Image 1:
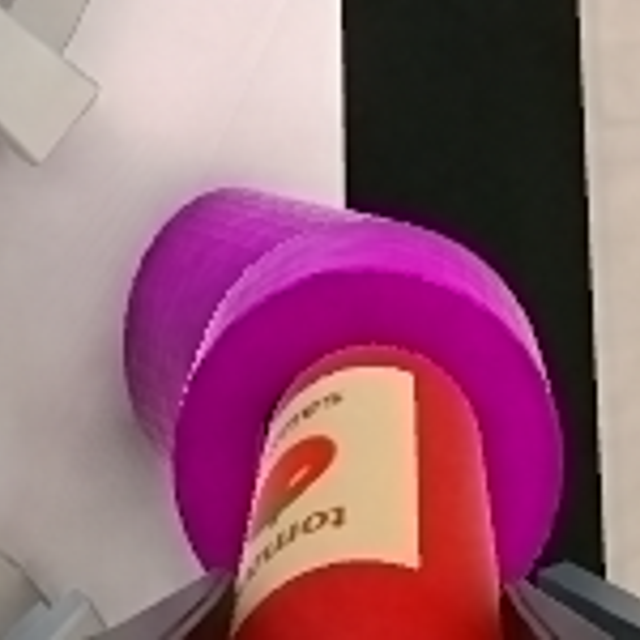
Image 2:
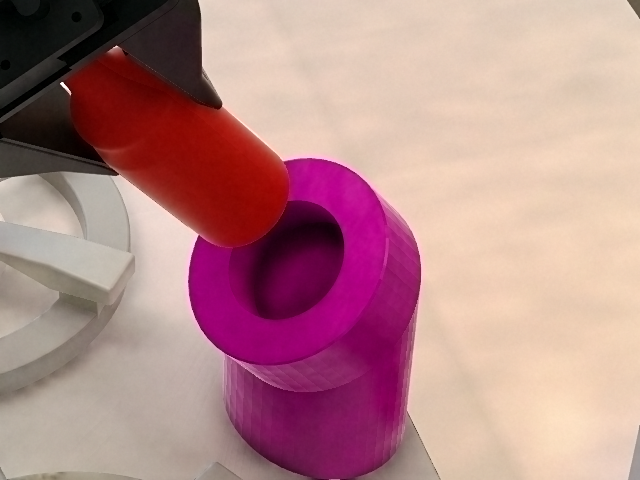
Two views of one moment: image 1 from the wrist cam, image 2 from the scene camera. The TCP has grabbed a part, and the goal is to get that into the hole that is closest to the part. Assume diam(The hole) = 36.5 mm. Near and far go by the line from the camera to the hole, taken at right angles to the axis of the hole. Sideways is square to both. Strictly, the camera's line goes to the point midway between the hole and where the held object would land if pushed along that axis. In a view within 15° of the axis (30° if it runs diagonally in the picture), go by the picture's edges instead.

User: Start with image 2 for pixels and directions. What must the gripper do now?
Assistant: Shift the part 5.3 mm down in the image and 11.3 mm closer to the camera. Then push it straight in.
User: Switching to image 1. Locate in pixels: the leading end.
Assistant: (374, 446)
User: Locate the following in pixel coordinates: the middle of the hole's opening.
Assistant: (367, 463)
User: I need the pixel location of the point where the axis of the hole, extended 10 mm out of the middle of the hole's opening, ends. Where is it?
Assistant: (366, 497)
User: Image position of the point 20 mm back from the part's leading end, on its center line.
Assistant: (371, 524)
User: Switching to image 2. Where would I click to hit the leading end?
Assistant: (242, 197)
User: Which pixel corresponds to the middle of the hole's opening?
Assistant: (285, 259)
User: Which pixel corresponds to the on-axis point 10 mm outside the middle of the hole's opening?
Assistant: (269, 246)
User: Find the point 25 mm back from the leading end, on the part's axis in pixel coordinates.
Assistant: (199, 162)
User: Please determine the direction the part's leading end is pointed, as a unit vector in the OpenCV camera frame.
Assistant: [0.44, 0.37, 0.82]
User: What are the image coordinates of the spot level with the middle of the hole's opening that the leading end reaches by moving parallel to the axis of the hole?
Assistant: (273, 224)
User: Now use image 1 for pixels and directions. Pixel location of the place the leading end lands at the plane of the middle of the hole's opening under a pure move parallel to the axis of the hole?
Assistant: (375, 386)
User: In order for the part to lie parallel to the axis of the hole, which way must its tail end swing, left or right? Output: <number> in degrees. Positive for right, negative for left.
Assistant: 1
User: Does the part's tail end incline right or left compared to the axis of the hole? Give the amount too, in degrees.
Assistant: 1° left
